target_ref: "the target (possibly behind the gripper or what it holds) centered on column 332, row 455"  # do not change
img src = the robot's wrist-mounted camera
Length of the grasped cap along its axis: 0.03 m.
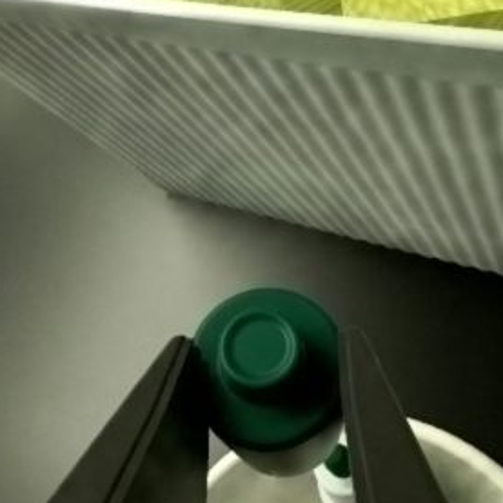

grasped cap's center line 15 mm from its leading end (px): x=271, y=382
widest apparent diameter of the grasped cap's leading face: 122 px
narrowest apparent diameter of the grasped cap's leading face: 119 px
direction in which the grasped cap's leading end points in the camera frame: [0.20, 0.55, 0.81]
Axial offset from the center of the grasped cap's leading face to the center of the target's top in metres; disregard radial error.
Hard to tell from nearly end-on: roughly 0.0290 to 0.0450 m. A side view would settle it.
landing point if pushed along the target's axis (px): x=335, y=445
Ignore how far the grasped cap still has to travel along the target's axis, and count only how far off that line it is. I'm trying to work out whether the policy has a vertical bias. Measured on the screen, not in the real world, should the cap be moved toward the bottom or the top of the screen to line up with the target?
Bottom
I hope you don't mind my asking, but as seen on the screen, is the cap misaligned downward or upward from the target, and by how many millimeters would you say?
Upward, 1.5 mm
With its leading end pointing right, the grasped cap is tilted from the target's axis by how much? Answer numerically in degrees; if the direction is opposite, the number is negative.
-11
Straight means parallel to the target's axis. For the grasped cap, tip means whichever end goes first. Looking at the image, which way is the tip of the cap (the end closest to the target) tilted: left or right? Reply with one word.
left
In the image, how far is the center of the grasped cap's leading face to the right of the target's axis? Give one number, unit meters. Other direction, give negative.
0.0006
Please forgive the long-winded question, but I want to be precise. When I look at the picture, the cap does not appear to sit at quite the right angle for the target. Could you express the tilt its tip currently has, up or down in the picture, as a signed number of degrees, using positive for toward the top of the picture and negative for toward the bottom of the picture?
-5°
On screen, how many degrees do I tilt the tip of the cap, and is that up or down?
5°, up
